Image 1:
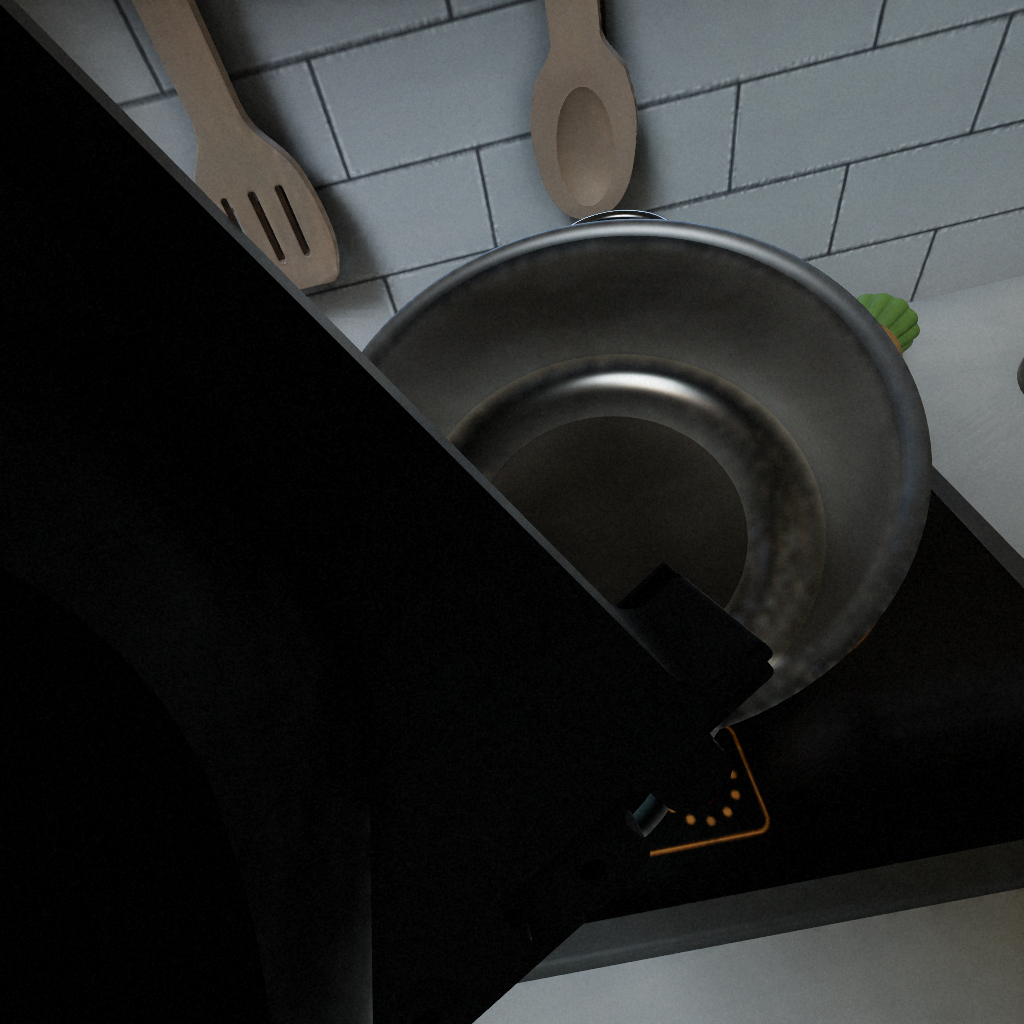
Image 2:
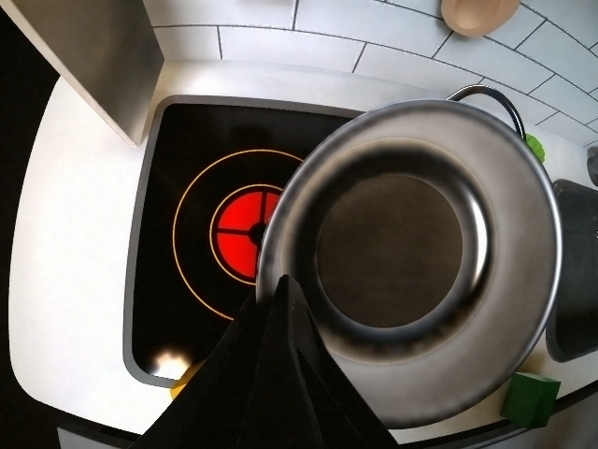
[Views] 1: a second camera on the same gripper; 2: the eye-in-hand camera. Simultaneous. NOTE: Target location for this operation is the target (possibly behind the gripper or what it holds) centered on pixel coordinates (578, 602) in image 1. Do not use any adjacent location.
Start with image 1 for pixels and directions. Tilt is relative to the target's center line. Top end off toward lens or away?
toward
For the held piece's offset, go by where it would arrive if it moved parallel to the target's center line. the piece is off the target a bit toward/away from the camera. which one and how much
toward, 5 mm
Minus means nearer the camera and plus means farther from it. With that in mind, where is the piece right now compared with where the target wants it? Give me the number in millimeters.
-5 mm
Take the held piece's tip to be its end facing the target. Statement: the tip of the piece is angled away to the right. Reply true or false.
true
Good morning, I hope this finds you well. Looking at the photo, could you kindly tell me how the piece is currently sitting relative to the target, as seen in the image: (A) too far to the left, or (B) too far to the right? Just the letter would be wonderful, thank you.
B
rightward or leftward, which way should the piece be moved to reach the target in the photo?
leftward
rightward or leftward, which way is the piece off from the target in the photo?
rightward
